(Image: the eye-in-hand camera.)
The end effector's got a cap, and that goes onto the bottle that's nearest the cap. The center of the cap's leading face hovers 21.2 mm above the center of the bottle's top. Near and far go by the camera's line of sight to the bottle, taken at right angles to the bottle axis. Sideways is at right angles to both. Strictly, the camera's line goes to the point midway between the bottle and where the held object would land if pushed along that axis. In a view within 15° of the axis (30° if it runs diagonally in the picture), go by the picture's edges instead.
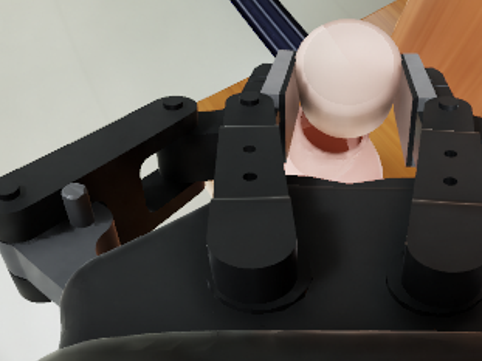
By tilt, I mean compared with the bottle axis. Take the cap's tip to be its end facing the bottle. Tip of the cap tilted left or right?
Right
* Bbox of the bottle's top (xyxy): [295, 91, 370, 157]
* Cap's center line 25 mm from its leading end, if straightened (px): (364, 53)
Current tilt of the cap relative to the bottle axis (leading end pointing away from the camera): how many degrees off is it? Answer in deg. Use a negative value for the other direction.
15
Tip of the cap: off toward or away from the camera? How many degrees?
Away, 15°
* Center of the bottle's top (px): (333, 123)
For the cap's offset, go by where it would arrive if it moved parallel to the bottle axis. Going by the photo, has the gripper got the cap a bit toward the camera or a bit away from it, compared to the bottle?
A bit away from the camera, 1.5 mm.
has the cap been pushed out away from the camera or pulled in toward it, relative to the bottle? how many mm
pushed out away from the camera, 1.5 mm
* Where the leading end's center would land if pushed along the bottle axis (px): (334, 120)
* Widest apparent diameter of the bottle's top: 76 px
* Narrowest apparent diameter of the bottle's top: 65 px
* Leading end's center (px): (346, 93)
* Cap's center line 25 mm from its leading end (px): (348, 65)
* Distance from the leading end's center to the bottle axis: 0.0015 m
